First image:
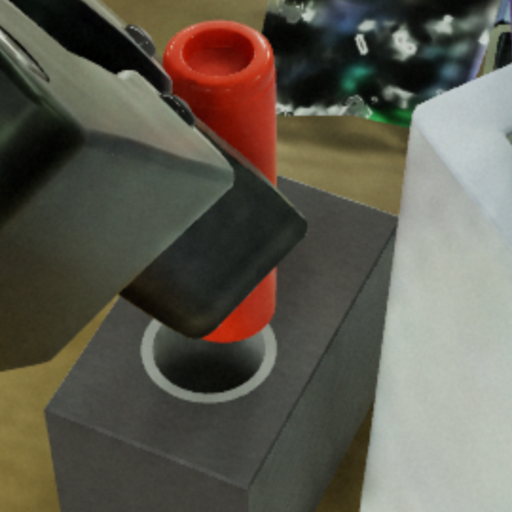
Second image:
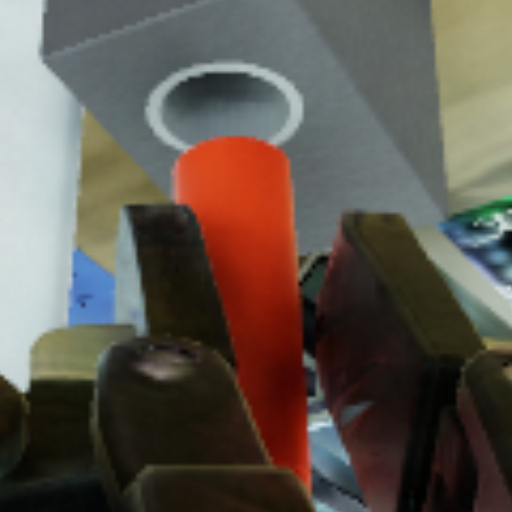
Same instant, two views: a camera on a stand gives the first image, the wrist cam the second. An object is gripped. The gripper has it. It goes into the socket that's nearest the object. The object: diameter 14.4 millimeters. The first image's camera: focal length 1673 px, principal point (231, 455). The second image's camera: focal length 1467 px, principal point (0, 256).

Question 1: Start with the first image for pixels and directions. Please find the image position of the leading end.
(224, 305)
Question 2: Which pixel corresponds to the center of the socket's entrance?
(208, 348)
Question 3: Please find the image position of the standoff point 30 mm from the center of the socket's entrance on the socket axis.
(205, 204)
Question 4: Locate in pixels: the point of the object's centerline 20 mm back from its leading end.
(221, 202)
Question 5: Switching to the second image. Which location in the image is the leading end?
(231, 168)
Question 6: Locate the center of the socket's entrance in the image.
(224, 112)
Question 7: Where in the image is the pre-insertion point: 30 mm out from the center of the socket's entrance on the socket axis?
(222, 319)
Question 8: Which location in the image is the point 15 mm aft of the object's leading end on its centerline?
(236, 271)
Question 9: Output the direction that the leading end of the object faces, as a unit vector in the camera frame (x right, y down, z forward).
[0.04, -0.86, 0.51]
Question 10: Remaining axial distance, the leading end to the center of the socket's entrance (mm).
6.1 mm
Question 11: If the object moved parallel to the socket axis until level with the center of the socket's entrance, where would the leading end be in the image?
(231, 129)
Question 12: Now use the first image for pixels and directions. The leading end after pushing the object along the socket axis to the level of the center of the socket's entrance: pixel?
(224, 332)
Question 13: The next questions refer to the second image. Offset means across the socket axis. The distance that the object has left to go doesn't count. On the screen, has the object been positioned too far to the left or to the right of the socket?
It has been positioned too far to the right.
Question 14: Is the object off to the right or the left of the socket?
It's off to the right.
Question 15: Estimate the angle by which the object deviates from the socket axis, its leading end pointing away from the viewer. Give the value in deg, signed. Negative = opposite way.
-1
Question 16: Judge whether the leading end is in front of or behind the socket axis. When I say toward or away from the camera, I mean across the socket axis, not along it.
behind
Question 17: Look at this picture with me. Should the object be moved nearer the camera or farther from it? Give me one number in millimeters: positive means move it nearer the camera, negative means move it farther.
+3.6 mm
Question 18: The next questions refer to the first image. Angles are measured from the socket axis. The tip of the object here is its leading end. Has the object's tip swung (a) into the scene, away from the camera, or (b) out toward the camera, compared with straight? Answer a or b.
b
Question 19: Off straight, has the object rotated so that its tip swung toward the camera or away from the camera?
Toward the camera
